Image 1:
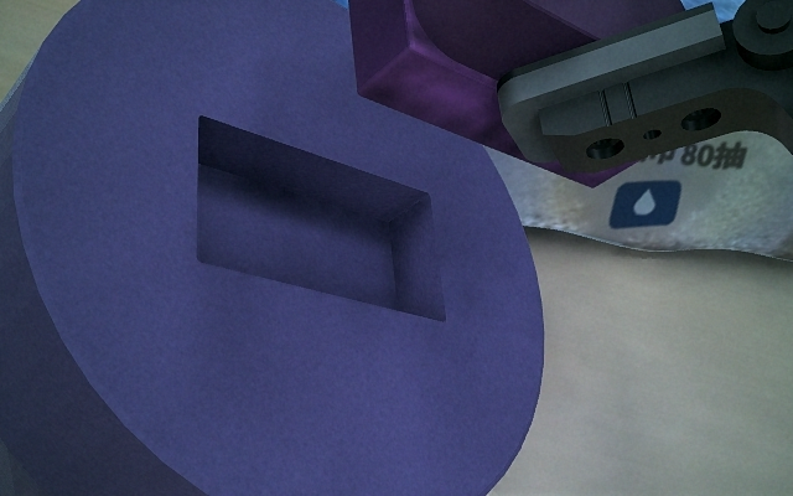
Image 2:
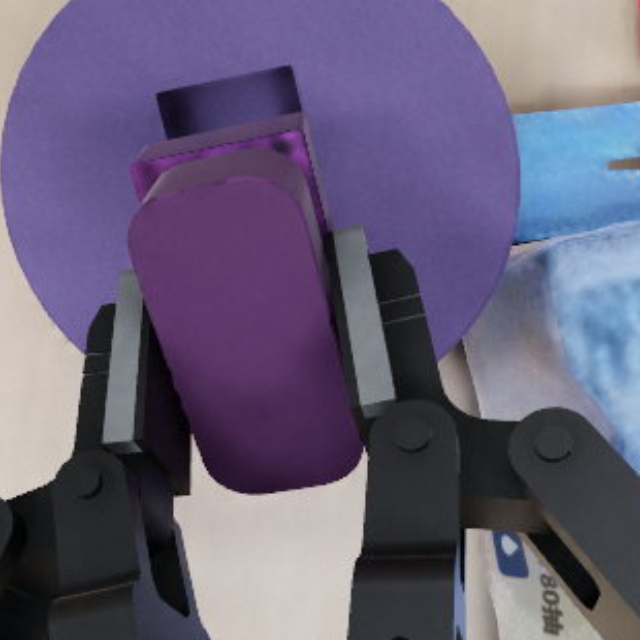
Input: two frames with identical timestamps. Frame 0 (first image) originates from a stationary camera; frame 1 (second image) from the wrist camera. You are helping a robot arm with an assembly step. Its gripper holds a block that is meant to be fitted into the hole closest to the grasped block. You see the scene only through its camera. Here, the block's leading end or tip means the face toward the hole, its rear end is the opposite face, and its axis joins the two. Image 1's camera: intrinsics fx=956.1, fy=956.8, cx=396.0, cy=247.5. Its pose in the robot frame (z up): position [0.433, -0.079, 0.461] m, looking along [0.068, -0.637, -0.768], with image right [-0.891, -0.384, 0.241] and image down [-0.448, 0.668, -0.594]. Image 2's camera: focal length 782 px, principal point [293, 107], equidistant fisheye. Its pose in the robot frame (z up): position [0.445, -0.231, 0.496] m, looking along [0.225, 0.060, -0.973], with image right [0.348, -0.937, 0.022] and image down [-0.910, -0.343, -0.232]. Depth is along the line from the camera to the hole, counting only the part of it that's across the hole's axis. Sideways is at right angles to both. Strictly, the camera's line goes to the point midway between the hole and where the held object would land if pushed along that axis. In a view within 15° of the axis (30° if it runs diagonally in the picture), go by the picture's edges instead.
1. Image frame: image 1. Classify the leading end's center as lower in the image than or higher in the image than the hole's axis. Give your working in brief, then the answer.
Leading end at [474, 81], hole at [328, 223]
Gap along the axis ≈ 51.2 mm
Pushed straight in, it lands at [325, 197]
Its miss has a component of 22.9 px up in the image
Scale that way ≈ 4.33 px/mm
Offset = 22.9 / 4.33 = 5.3 mm
Answer: higher

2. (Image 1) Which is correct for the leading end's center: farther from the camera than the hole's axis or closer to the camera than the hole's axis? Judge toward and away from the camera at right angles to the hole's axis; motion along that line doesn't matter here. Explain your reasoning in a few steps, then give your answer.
Image 1: leading end at [474, 81], hole at [328, 223]
Image 2: leading end at [263, 275], hole at [253, 201]
Let g be the gap along the axis, d the offset away from image 1's camera, and s the offset downward in image 1
s ≈ -5.3 mm
In image 1 it looks 39.9 mm out along the axis: 0.72 g + 0.69 d + 0.01 s = 39.9
In image 2 it looks 5.9 mm across the axis (right is positive): 0.95 d - 0.32 s = 5.9
Solving: g = 51.2 mm, d = 4.4 mm
Answer: farther
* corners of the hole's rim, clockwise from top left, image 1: [197, 112], [430, 193], [446, 322], [196, 261]
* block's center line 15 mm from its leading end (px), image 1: [529, 39]
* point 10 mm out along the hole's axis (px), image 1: [354, 204]
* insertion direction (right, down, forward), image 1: [-0.63, 0.41, 0.66]
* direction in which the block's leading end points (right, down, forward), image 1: [-0.63, 0.41, 0.66]
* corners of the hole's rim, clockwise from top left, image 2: [154, 93], [292, 63], [345, 302], [218, 324]
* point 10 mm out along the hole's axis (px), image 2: [249, 214]
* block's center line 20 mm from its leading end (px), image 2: [256, 321]
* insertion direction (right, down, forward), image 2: [0.04, -0.20, 0.98]
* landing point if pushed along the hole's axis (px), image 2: [278, 195]
